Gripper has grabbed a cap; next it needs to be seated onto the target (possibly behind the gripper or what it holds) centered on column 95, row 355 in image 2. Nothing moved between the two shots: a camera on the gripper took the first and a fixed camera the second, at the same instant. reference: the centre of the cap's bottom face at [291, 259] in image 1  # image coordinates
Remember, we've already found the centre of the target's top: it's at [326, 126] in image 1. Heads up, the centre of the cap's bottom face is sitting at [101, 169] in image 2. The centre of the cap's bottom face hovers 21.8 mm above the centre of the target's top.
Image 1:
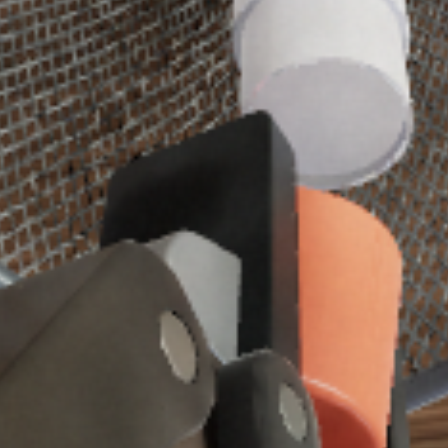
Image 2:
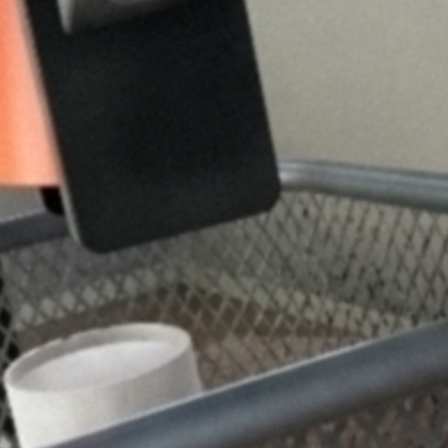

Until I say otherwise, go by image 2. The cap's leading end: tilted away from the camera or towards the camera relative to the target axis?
towards
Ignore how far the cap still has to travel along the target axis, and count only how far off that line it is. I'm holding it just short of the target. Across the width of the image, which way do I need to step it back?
To the left.
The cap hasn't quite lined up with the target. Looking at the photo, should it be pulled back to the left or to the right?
It should be pulled back to the left.
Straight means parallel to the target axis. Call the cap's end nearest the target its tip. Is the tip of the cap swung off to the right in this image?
No.
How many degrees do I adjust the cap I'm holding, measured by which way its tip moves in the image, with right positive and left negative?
9°
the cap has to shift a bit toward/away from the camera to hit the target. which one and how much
toward, 1.0 mm
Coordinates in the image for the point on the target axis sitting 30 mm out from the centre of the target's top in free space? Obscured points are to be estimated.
[38, 114]
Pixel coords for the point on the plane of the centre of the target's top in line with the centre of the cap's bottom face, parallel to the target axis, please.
[140, 343]
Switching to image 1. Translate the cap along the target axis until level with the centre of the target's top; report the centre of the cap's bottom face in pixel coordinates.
[288, 143]
